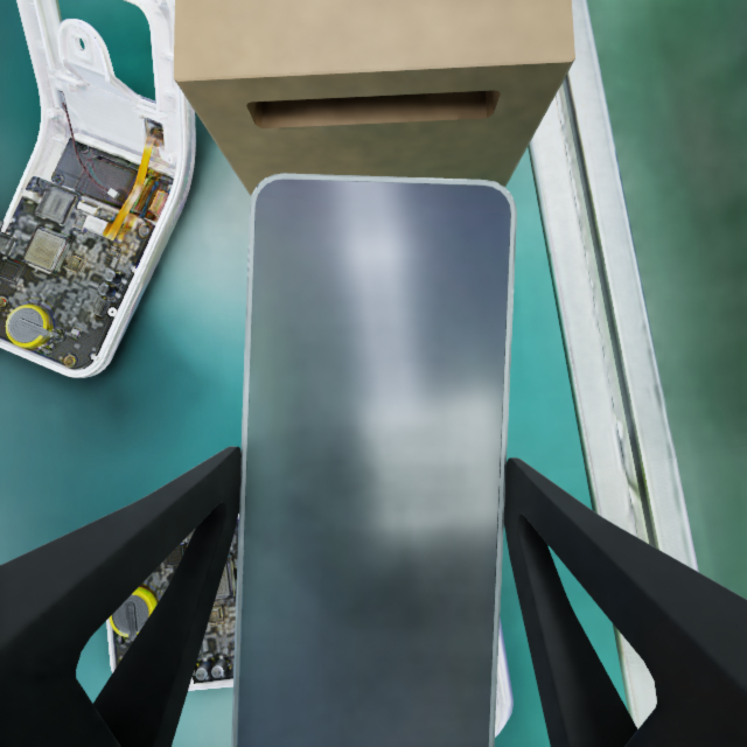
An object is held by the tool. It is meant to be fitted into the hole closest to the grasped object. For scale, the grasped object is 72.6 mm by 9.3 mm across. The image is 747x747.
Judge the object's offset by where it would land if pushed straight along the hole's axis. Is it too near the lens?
Yes
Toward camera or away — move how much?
8 mm away from the camera.
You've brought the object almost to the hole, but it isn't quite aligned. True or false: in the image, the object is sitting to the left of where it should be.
False
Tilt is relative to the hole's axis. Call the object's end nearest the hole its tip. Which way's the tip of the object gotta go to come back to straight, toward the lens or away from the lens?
Away
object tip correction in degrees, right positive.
-3.7
